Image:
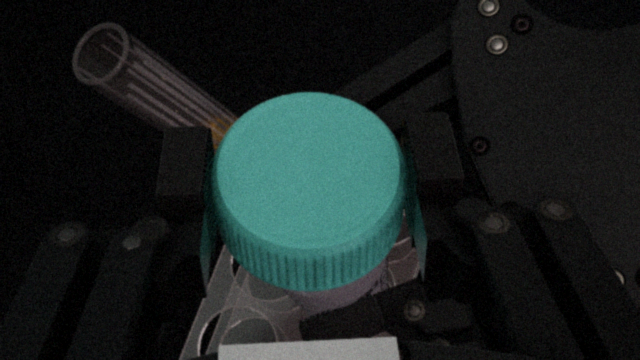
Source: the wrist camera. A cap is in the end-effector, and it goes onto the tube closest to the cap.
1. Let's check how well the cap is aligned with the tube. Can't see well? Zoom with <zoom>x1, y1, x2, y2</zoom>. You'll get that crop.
<zoom>200, 70, 490, 360</zoom>
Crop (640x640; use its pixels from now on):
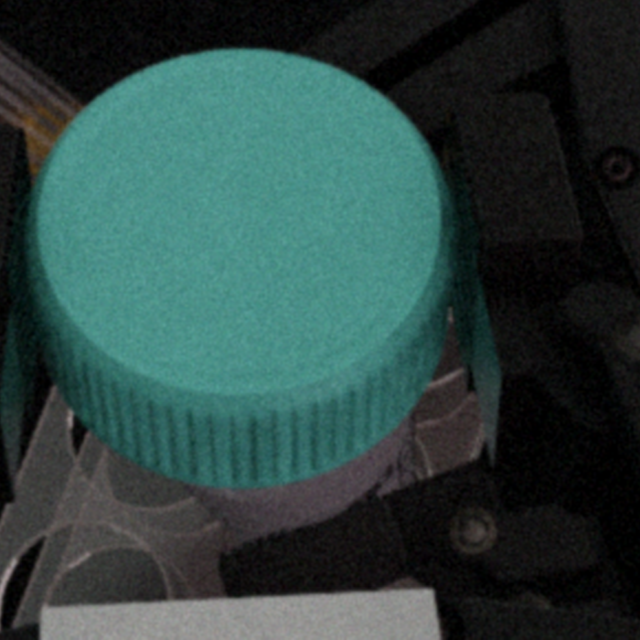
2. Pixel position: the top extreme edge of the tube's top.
(260,208)
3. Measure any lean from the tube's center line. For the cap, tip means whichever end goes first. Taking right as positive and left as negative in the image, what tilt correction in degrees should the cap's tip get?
5°
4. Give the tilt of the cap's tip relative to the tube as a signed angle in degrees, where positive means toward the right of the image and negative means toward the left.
-5°
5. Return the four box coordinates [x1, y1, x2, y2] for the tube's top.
[113, 211, 408, 500]
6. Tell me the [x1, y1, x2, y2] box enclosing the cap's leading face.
[37, 129, 448, 489]
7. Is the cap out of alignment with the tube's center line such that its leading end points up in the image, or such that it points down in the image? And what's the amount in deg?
13° down
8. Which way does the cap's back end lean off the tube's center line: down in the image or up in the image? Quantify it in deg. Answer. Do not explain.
13° up
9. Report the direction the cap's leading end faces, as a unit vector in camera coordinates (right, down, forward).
[0.01, 0.51, 0.86]
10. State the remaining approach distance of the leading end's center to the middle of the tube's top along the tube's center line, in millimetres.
Unclear when looking along the axis: roughly 15 to 32 mm. A look from the side would help.
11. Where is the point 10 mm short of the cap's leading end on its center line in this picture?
(240,237)
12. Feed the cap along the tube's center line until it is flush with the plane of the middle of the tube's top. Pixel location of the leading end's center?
(263,350)
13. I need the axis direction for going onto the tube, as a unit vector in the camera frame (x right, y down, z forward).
[0.09, 0.29, 0.95]
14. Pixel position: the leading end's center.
(242,298)
